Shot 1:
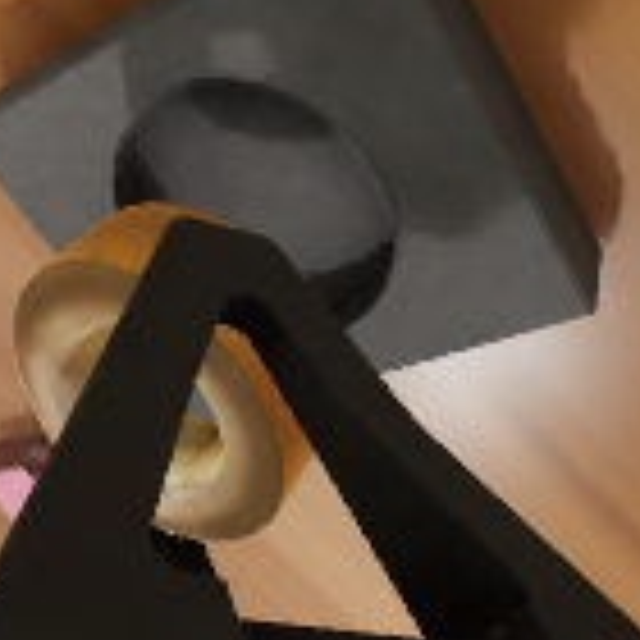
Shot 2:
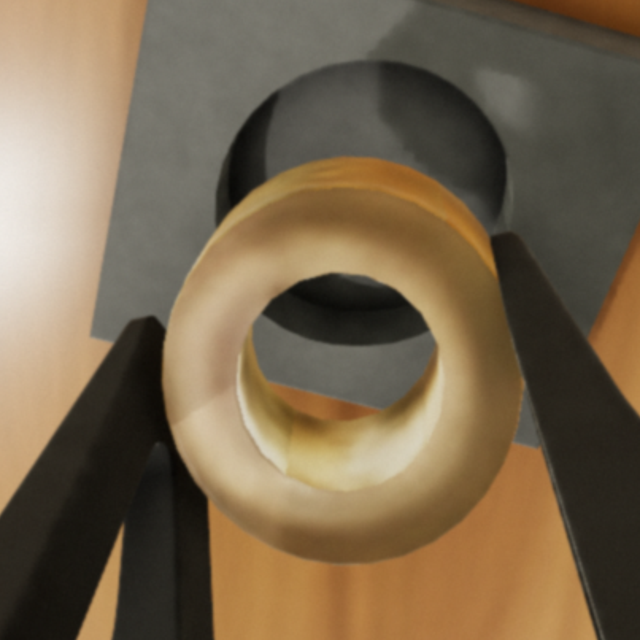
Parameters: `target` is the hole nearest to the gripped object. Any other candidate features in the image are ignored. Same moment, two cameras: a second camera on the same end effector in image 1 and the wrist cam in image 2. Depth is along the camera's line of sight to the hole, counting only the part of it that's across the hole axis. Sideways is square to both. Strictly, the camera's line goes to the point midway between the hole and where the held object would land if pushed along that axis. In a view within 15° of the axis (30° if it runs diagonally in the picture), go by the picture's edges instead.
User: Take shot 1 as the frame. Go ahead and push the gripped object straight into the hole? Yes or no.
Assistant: No. Swing the gripped object's back end 12° right, pivoting on its leading end. Move the gripped object 2 mm left. Then guide it straight in.
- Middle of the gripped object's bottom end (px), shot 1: (200, 349)
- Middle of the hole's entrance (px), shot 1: (249, 222)
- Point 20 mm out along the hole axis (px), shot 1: (211, 296)
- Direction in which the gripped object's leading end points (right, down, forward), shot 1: [0.47, -0.53, 0.71]
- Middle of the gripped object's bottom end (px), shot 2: (342, 328)
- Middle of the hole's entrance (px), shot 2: (361, 213)
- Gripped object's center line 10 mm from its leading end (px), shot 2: (333, 359)
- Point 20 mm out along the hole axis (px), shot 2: (353, 275)
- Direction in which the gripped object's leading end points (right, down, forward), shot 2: [0.08, -0.20, 0.98]
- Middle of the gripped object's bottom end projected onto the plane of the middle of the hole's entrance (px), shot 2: (356, 227)
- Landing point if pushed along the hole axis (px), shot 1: (257, 235)
